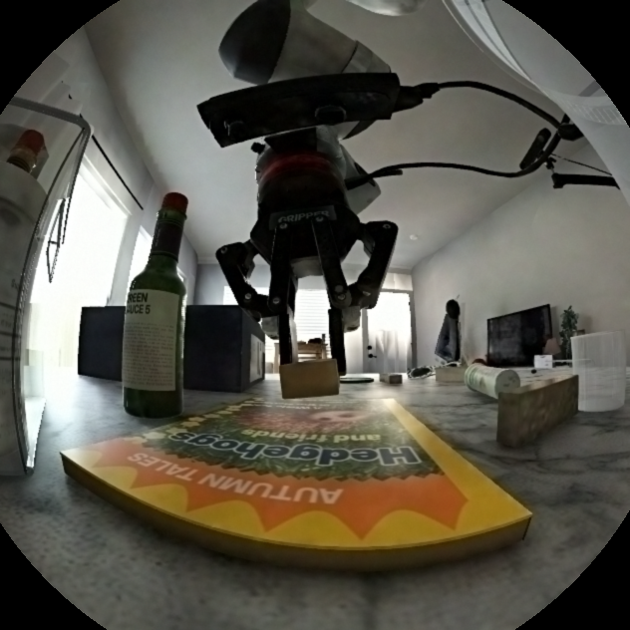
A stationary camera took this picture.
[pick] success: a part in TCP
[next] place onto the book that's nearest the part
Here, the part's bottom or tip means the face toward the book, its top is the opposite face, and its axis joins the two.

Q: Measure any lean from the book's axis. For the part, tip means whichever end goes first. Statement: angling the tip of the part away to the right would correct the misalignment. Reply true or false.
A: false

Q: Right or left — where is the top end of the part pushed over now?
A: It is pushed over to the left.

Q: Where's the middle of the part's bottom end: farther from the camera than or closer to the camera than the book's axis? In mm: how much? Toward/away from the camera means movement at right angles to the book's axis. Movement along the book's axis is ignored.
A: Unclear from this view: somewhere between 4.0 mm farther and 14.0 mm farther. A closer look or another angle would help.

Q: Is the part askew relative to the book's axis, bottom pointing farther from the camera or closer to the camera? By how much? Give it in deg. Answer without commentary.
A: Farther, 0.9°

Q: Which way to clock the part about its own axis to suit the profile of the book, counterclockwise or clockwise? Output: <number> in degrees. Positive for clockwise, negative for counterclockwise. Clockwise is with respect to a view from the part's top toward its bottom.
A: 1.6

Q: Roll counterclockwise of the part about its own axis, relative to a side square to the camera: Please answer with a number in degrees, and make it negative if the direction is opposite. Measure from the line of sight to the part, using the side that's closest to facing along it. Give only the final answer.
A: -6.1

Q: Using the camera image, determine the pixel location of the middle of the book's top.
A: (304, 425)

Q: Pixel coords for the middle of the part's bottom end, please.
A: (318, 386)

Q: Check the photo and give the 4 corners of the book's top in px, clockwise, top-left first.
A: (58, 451), (254, 396), (394, 398), (534, 514)

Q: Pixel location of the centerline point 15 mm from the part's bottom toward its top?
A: (315, 361)

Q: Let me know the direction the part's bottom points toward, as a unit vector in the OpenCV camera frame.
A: [0.11, 0.98, -0.15]

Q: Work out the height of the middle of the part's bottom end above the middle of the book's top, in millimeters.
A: 20.3 mm

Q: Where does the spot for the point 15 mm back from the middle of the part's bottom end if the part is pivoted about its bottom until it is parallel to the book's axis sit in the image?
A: (318, 361)

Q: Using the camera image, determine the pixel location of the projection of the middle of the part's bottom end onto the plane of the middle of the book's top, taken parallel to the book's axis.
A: (318, 420)

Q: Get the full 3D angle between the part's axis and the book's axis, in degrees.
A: 6.2°
